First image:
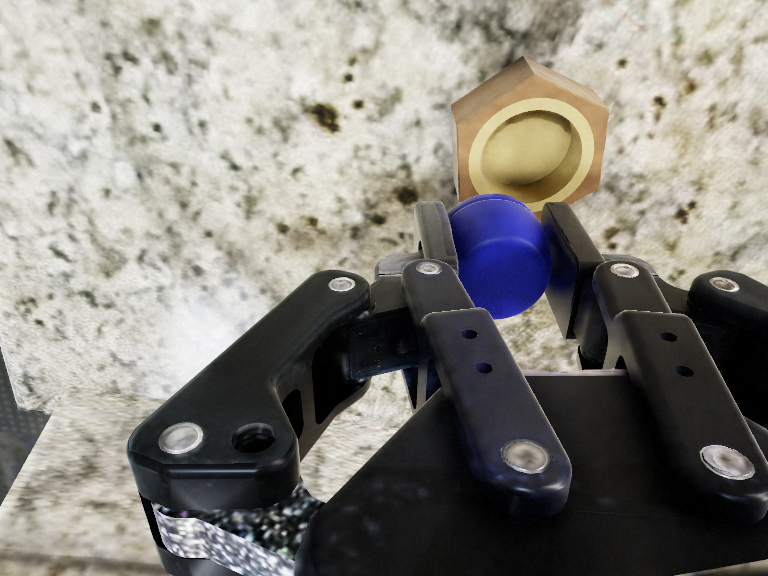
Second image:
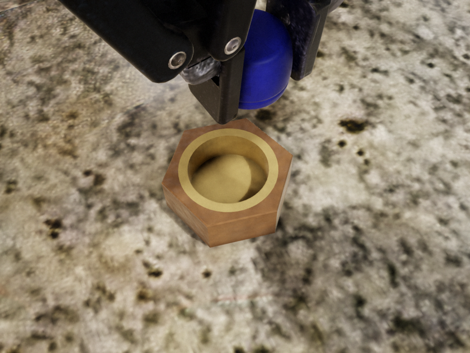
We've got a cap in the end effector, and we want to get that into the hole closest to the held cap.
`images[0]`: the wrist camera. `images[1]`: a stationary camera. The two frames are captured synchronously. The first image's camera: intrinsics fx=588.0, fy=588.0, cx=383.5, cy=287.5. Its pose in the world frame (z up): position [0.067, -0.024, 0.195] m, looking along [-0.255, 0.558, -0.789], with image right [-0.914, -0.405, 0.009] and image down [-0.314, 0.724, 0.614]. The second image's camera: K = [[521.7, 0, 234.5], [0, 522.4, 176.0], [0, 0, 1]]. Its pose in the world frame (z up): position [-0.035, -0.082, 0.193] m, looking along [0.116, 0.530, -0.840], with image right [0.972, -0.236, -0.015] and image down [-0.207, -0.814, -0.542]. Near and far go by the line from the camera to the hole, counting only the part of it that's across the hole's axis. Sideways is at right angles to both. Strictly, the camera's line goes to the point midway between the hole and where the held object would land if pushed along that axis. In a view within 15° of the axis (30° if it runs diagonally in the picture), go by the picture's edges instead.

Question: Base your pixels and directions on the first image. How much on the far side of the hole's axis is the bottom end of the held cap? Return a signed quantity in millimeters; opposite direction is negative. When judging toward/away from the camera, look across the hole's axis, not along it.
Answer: 2
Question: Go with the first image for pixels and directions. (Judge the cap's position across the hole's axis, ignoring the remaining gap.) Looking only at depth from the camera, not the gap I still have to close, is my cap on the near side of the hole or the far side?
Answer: It's on the far side.
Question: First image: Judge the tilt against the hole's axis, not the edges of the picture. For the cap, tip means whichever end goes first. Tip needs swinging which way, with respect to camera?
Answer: Toward the camera.
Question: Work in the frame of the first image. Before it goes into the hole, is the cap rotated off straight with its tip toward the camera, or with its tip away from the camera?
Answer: It's rotated with its tip away from the camera.
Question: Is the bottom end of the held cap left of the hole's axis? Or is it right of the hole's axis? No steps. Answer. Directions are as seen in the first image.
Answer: left
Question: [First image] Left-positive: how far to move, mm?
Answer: -21 mm
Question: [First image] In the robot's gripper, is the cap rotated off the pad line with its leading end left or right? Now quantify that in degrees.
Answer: 0°
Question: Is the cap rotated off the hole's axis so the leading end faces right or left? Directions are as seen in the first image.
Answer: left
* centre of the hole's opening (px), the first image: (530, 159)
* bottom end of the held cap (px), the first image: (486, 238)
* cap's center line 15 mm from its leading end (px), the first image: (494, 264)
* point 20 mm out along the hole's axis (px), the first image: (544, 188)
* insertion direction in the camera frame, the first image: [-0.01, -0.61, 0.79]
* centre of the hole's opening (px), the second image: (228, 168)
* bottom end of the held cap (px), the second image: (247, 79)
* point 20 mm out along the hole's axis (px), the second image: (226, 138)
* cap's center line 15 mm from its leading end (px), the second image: (249, 51)
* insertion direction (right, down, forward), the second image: [0.02, 0.54, 0.84]
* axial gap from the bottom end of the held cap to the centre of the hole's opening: 31 mm
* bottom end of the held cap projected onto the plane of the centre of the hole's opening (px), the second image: (246, 130)
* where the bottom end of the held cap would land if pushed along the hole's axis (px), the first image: (472, 188)
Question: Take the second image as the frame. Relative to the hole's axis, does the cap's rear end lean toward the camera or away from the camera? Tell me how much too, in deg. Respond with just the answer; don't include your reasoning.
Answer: toward, 4°
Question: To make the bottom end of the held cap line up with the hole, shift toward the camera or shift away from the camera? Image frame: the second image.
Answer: toward
